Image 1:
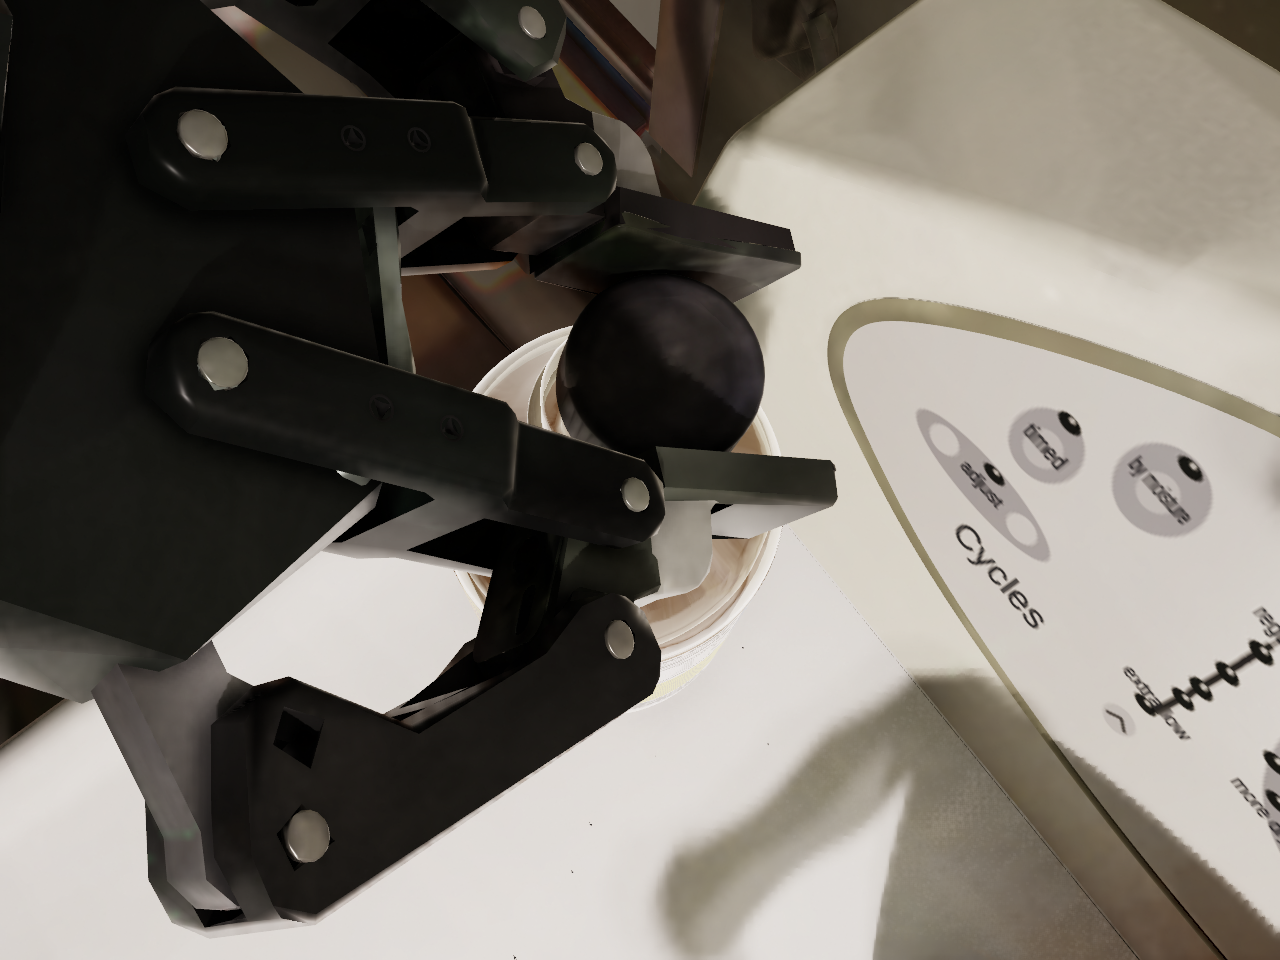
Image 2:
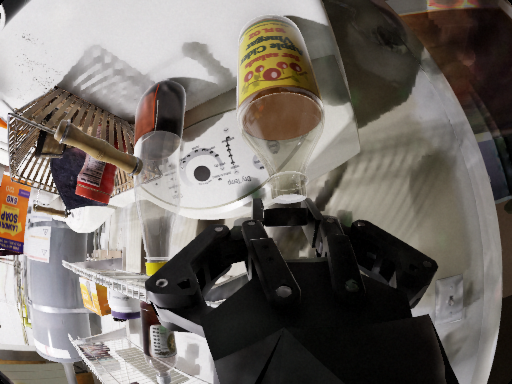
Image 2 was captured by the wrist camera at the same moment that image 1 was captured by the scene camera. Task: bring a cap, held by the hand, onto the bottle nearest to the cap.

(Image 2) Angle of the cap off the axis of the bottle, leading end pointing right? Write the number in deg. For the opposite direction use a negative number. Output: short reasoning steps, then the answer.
Leading end at [285, 209]
10 mm back along its center line: [285, 223]
If it were straight, that would be at [286, 223]
The difference has a component of 0.7 px left
At about 1.46 px/mm, that's 0.7 / 1.46 = 0.5 mm
Its back end leans asin(0.5 / 10) = 3° that way, so its leading end points right
=> 3
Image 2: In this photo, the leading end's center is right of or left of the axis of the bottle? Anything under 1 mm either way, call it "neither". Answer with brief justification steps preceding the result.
Leading end at [285, 209], bottle at [289, 199]
Gap along the axis ≈ 5.8 mm
Pushed straight on, it lands at [284, 201]
Its miss has a component of 4.6 px left
Scale that way ≈ 1.45 px/mm
Offset = 4.6 / 1.45 = 3.2 mm
=> Left
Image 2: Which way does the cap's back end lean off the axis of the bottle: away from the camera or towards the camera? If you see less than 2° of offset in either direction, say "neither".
Away
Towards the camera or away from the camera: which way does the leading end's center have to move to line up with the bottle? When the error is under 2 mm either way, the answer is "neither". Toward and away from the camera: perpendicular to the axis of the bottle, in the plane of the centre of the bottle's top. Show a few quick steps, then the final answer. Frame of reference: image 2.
Image 2: leading end at [285, 209], bottle at [289, 199]
Image 1: leading end at [653, 389], bottle at [617, 391]
Let g be the gap along the axis, d the offset away from image 2's camera, and s the offset to the right in image 2
s ≈ -3.1 mm
In image 2 it looks 6.7 mm out along the axis: 0.97 g + 0.25 d = 6.7
In image 1 it looks 5.5 mm across the axis (right is positive): 0.93 d - 0.37 s = 5.5
Solving: g = 5.7 mm, d = 4.7 mm
=> Towards
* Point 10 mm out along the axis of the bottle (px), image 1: [619, 371]
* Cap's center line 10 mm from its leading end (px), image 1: [665, 369]
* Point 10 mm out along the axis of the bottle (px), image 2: [290, 213]
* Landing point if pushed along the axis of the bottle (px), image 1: [652, 401]
